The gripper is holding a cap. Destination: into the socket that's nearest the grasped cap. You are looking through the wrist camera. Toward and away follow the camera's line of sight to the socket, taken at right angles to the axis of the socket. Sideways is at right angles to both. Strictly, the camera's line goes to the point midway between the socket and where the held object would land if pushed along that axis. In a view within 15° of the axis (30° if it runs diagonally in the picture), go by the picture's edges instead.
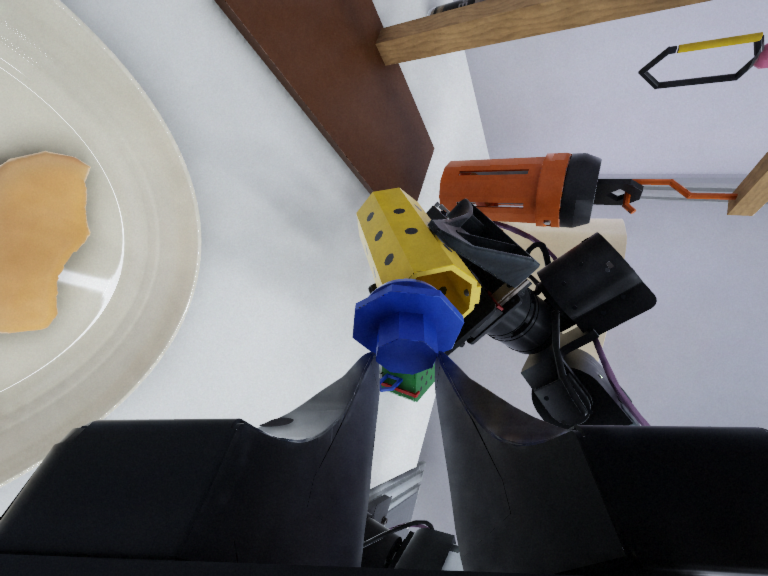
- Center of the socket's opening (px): [433, 305]
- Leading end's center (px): [406, 305]
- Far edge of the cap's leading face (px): [417, 328]
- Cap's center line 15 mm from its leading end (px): [406, 330]
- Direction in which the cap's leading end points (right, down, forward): [0.05, -0.69, 0.72]
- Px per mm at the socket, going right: 2.0
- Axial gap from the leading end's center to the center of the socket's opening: 6.0 mm
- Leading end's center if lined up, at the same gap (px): [437, 313]
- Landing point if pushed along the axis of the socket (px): [402, 297]
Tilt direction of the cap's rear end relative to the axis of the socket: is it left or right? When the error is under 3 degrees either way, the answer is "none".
Left
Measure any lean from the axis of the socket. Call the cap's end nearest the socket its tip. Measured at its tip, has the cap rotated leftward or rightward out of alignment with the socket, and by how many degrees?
Rightward, 16°
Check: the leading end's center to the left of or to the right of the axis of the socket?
Left
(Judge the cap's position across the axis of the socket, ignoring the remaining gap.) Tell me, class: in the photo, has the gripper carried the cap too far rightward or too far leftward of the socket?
It has carried it too far leftward.
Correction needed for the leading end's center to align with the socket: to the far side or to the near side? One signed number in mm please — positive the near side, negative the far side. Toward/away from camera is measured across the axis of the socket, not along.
-13.9
